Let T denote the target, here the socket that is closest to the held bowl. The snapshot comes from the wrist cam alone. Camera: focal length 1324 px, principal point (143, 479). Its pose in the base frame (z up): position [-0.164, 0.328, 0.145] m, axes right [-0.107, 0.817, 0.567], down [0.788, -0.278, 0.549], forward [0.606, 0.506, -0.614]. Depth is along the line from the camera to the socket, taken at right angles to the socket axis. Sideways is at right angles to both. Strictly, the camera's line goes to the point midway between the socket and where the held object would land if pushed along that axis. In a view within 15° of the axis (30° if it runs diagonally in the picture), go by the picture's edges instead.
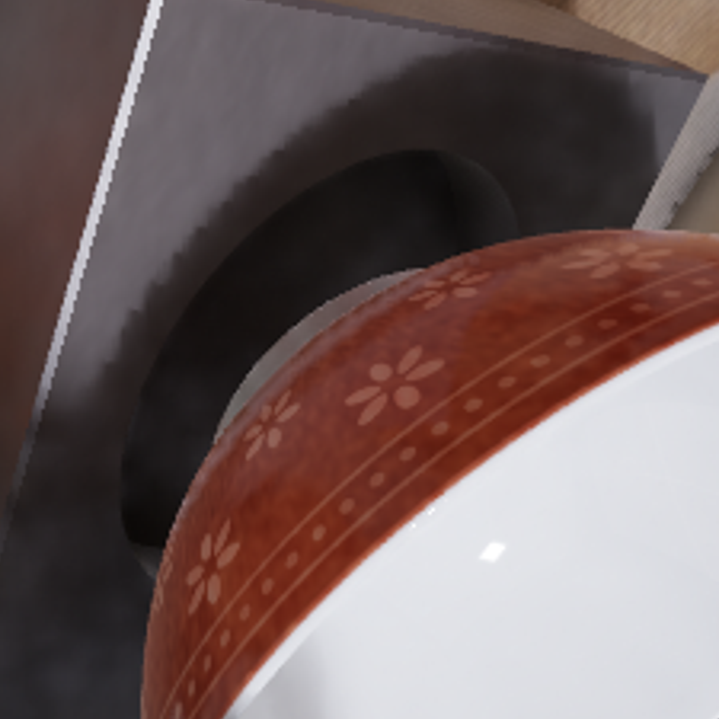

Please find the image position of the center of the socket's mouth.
(333, 394)

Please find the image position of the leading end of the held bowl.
(354, 403)

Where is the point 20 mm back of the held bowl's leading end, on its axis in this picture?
(438, 502)

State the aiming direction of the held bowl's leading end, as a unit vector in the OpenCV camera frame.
[-0.45, -0.68, 0.58]

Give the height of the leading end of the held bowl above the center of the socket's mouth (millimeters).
6.4

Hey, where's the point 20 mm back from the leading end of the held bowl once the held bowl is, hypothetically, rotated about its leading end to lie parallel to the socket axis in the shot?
(457, 482)

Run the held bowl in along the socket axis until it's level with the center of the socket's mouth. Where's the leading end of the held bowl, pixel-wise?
(324, 379)

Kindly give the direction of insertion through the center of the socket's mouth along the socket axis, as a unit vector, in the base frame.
[0.00, 0.00, -1.00]

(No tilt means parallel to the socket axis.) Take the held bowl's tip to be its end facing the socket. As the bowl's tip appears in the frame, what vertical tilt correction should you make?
Tip tilted down

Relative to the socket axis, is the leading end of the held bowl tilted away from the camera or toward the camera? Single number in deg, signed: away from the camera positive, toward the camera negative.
0.1

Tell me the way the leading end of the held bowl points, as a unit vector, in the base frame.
[-0.13, 0.11, -0.98]

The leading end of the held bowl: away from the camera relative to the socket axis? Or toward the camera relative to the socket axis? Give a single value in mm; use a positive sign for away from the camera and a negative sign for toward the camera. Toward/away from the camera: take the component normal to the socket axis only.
-4.1

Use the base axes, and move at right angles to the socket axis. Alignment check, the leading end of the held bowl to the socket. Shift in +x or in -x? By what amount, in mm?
3.2 mm +x

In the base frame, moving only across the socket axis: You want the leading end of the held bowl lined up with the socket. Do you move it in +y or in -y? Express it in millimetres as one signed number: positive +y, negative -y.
2.6
